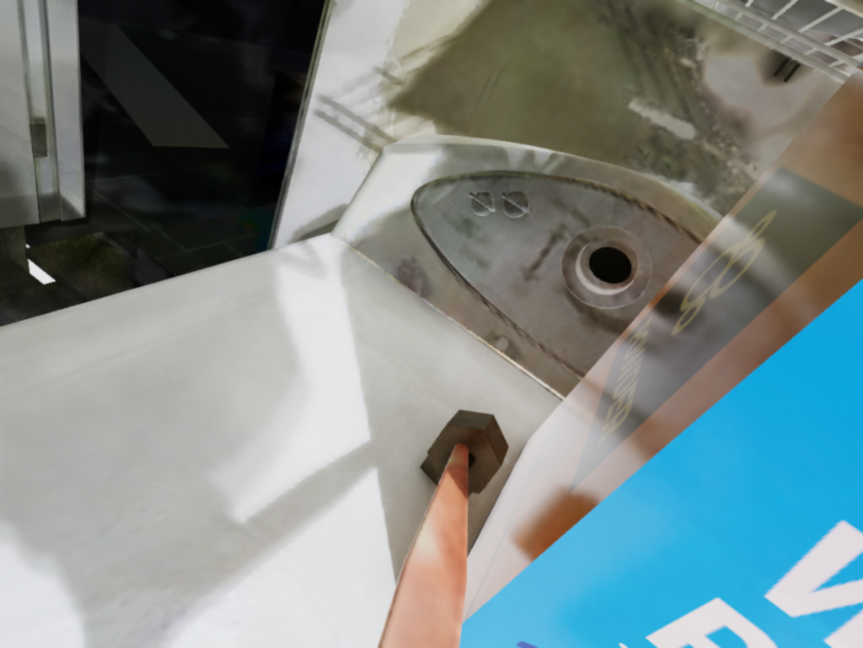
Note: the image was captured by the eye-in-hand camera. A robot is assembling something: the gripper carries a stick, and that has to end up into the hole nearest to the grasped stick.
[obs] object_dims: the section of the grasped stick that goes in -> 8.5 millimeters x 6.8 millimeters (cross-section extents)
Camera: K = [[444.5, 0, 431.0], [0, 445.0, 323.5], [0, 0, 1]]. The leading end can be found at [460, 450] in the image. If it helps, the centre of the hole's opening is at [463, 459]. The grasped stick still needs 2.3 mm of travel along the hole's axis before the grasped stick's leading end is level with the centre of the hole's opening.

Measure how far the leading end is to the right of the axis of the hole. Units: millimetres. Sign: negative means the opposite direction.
-1
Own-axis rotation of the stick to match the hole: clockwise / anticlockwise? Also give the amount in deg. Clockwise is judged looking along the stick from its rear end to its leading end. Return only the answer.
clockwise, 15°
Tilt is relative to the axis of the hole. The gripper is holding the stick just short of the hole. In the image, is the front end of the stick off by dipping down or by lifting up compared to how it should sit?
up
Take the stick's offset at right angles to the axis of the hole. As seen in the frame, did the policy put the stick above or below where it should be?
Above
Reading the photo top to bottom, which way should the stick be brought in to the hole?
Toward the bottom
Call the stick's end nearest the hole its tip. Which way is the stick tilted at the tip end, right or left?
Left
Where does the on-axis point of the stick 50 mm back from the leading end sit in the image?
[447, 511]
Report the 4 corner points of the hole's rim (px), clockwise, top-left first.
[459, 444], [477, 459], [467, 473], [448, 459]
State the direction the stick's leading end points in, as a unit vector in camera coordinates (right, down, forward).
[0.16, -0.14, 0.98]
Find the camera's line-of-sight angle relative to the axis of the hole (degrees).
26°
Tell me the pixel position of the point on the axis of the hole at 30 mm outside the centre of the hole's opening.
[445, 488]
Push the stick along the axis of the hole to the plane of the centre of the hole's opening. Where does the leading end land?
[461, 448]
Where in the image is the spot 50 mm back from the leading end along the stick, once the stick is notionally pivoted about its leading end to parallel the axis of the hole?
[426, 502]
